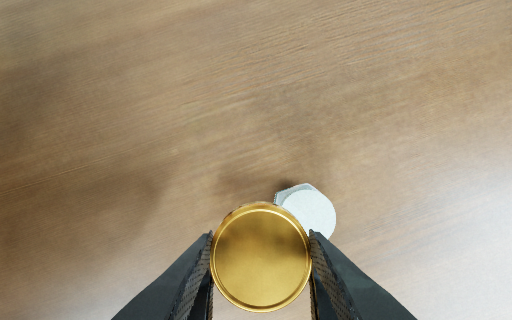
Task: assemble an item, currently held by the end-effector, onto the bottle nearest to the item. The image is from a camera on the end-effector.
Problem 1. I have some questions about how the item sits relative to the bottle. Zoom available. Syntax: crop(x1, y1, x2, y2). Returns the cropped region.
crop(140, 50, 410, 320)
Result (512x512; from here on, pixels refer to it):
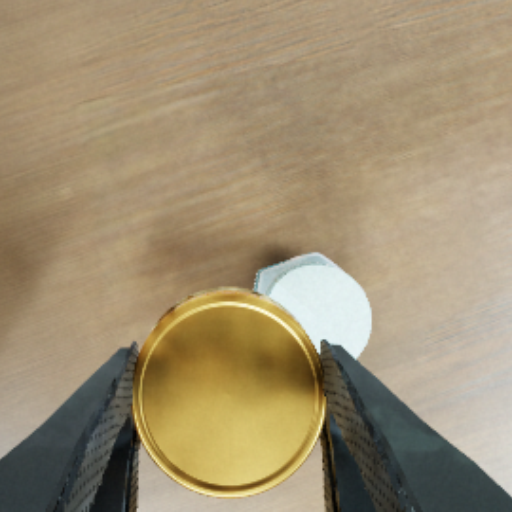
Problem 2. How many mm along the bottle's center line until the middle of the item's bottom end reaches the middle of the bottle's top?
Hard to tell from nearly end-on: about 41 to 57 mm. A side view would settle it.
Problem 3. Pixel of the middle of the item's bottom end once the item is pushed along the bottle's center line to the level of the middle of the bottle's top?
(228, 343)
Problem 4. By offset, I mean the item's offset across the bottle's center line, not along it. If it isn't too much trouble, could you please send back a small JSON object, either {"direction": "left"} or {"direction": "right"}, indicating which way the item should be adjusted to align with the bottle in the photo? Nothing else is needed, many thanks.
{"direction": "right"}
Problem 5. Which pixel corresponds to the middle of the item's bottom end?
(228, 378)
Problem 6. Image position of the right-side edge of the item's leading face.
(319, 378)
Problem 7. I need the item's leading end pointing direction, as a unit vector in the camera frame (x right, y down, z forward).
[0.01, 0.12, 0.99]
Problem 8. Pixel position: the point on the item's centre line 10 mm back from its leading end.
(228, 392)
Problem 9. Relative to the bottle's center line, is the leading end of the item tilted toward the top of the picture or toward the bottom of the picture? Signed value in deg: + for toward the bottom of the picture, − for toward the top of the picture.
0
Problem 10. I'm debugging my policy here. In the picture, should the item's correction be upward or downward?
Upward
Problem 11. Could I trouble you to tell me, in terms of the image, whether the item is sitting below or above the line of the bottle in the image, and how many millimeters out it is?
Below, 8 mm
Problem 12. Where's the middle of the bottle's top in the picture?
(318, 318)
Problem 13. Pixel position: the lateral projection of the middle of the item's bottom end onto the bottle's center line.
(357, 342)
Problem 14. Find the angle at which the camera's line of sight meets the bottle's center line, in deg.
13 degrees
